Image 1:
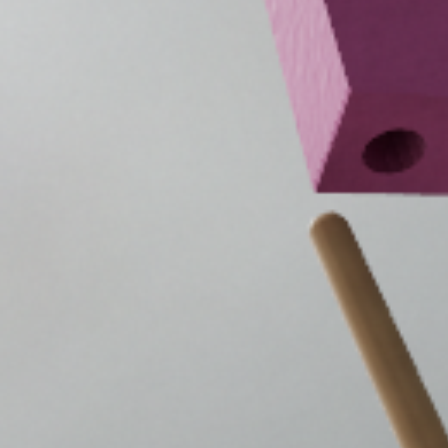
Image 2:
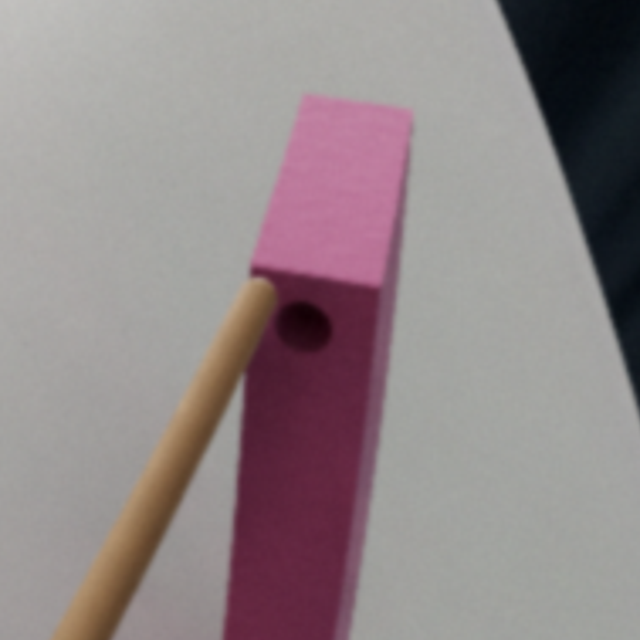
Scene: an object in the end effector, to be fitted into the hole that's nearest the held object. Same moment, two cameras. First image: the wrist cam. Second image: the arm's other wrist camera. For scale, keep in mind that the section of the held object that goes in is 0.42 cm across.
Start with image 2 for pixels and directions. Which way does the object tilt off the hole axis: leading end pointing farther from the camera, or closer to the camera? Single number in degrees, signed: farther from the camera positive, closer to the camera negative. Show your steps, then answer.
Leading end at [263, 285]
30 mm back along its center line: [148, 512]
If it were straight, that would be at [205, 464]
The difference has a component of 73.2 px farther from the camera
At about 9.13 px/mm, that's 73.2 / 9.13 = 8.0 mm
Its back end leans asin(8.0 / 30) = 15° that way, so its leading end points closer to the camera
Answer: -15
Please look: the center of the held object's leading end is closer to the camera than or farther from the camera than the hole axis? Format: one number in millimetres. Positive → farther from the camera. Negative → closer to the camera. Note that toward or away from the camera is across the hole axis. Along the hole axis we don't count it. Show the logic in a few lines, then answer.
Image 2: leading end at [263, 285], hole at [303, 327]
Image 1: leading end at [321, 215], hole at [394, 151]
Let g be the gap along the axis, d the offset away from image 2's camera, and s the offset to the right in image 2
s ≈ -5.0 mm
In image 2 it looks -2.8 mm out along the axis: 0.54 g + 0.84 d + 0.02 s = -2.8
In image 1 it looks -7.8 mm across the axis (right is positive): 0.79 d + 0.61 s = -7.8
Solving: g = 4.4 mm, d = -6.0 mm
Answer: -6.0
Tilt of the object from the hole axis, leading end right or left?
right
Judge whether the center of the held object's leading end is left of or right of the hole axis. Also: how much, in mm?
left, 5.0 mm
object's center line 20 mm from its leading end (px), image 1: [409, 409]
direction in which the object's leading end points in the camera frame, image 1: [-0.41, -0.85, 0.32]
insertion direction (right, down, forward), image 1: [-0.26, -0.78, 0.57]
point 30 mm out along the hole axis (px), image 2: [253, 505]
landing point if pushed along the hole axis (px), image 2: [270, 262]
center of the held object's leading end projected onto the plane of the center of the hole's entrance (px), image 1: [312, 177]
